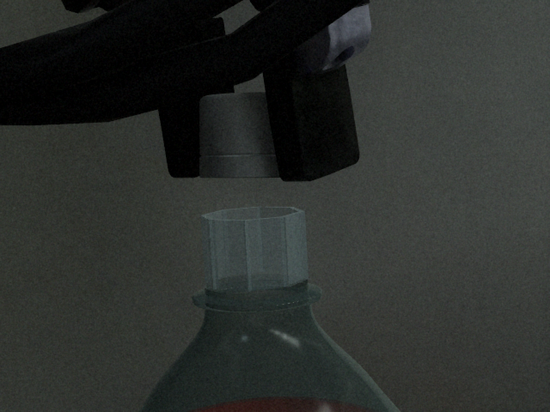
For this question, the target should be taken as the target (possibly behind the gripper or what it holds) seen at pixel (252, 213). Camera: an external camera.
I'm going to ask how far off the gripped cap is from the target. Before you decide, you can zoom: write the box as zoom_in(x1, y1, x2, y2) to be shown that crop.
zoom_in(160, 20, 390, 250)
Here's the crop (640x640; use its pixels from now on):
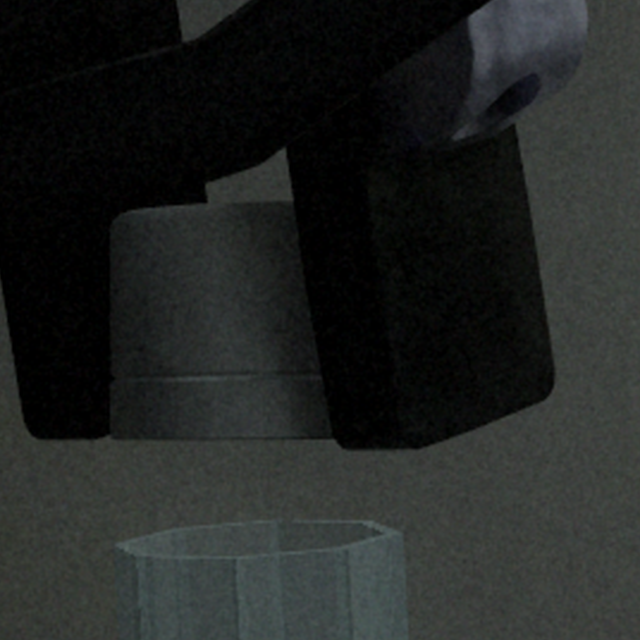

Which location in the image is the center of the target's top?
x=258, y=537

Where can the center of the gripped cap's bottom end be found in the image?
x=286, y=438

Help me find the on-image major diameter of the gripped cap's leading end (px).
351 px

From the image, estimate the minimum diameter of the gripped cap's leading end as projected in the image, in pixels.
4 px

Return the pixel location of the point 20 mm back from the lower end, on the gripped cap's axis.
x=283, y=211

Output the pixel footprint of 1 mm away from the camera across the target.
1.5

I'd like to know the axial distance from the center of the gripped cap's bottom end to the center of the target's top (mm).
8.6 mm

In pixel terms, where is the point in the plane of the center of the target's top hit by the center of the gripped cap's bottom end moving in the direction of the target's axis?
x=291, y=535

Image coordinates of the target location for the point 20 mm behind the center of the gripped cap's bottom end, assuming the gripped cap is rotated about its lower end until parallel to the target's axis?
x=274, y=211

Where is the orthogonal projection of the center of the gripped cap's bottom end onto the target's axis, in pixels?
x=252, y=441

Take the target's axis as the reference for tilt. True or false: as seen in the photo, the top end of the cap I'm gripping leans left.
False

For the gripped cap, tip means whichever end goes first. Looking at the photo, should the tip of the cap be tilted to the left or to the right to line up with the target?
To the right.

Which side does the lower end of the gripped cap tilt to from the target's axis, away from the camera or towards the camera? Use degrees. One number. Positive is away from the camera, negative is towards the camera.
-5
